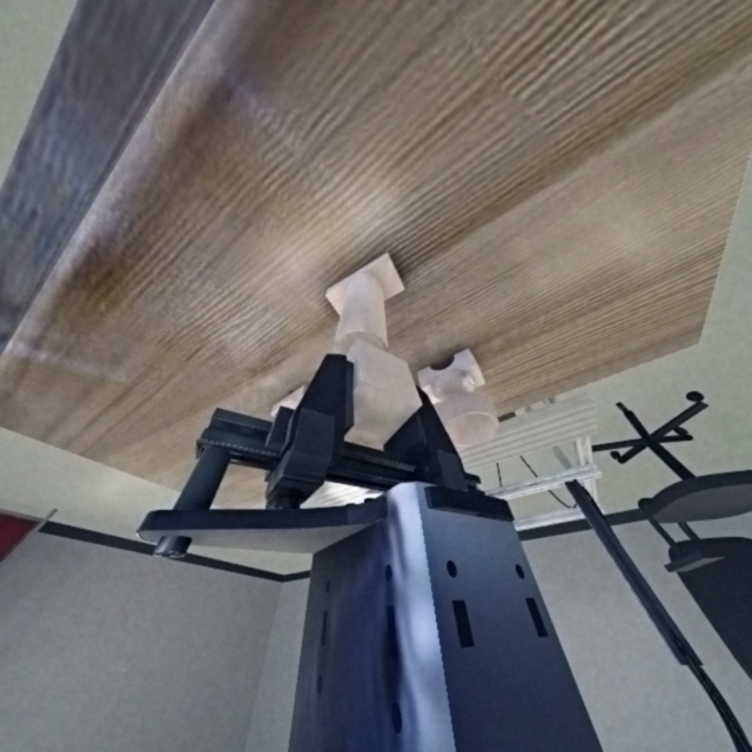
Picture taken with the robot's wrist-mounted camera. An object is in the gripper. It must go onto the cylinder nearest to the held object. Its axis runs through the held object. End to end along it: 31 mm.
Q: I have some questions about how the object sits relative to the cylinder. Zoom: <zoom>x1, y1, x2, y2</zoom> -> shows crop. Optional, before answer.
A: <zoom>300, 300, 450, 450</zoom>
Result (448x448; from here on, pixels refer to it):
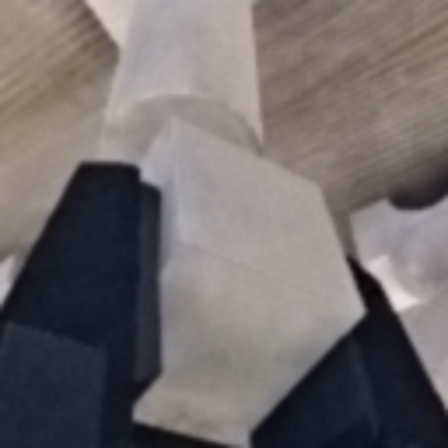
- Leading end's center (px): [203, 214]
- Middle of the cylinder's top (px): [180, 165]
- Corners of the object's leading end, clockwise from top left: [170, 113], [319, 183], [229, 296], [90, 245]
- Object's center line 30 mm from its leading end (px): [220, 344]
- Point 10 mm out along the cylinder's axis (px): [178, 199]
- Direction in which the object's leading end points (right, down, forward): [-0.11, -0.62, 0.78]
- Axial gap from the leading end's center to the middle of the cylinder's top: 8.5 mm
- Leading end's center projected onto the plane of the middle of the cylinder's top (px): [204, 185]
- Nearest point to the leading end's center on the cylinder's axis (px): [178, 193]
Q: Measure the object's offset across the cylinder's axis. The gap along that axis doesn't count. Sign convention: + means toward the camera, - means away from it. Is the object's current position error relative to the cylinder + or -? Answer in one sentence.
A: The error is -.
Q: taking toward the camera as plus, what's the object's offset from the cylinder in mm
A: -4.2 mm
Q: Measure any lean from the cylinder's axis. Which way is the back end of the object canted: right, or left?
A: It's canted right.
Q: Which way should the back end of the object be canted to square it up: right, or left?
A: It should be canted left.
